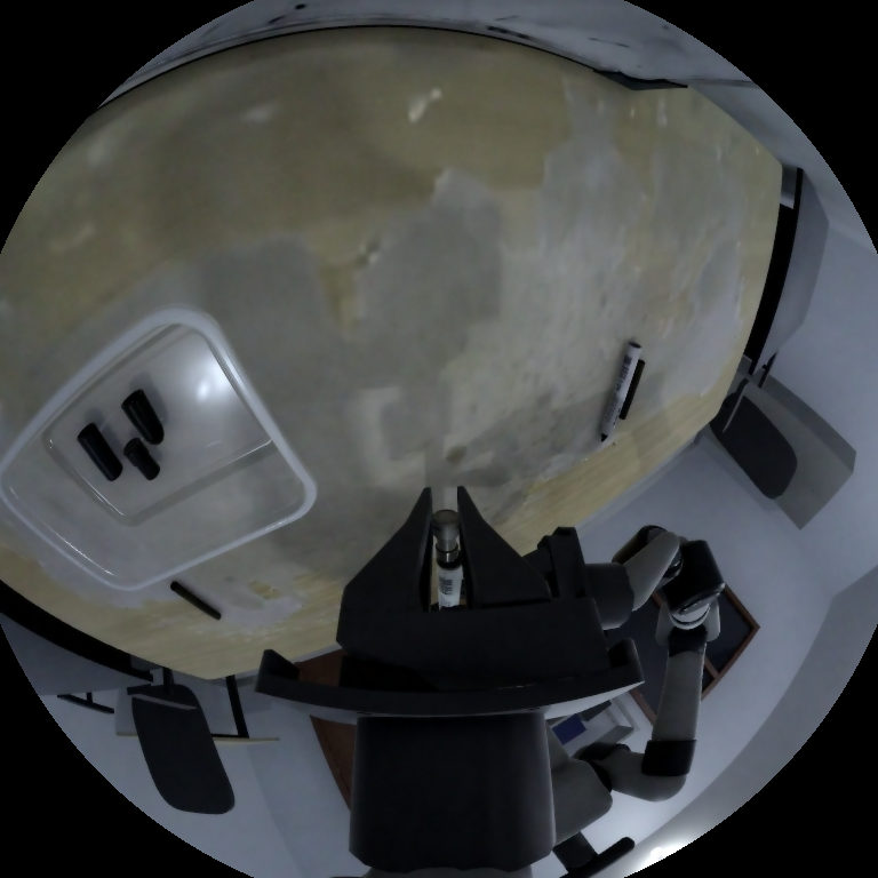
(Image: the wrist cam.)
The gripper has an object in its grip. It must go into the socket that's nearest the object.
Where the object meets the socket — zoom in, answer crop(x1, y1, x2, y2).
crop(390, 490, 510, 610)
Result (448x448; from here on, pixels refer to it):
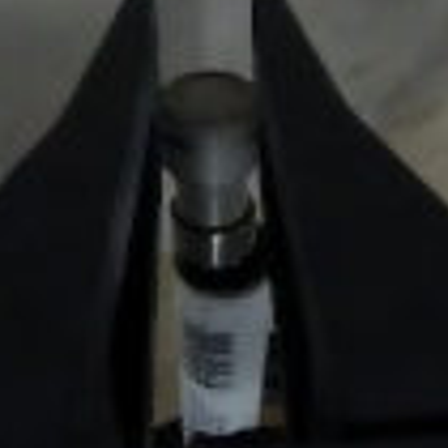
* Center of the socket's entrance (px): [224, 252]
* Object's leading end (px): [213, 240]
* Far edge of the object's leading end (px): [214, 213]
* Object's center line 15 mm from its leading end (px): [210, 154]
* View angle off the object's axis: 49°
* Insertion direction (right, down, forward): [0.02, 0.74, 0.67]
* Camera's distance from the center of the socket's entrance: 17.5 cm
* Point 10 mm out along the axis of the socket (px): [224, 219]
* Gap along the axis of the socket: 5 mm
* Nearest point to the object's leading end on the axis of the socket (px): [224, 237]
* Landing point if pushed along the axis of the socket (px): [213, 255]
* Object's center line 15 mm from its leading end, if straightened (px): [213, 186]
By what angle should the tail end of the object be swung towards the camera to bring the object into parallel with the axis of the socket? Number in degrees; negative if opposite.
21
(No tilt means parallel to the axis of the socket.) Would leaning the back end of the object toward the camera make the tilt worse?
No
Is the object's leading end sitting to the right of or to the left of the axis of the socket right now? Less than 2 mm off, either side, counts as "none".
none
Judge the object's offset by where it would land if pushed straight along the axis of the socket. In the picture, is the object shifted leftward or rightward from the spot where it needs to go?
It's shifted leftward.
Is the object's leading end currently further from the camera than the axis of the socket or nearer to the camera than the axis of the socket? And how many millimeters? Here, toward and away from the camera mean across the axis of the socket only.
0 mm
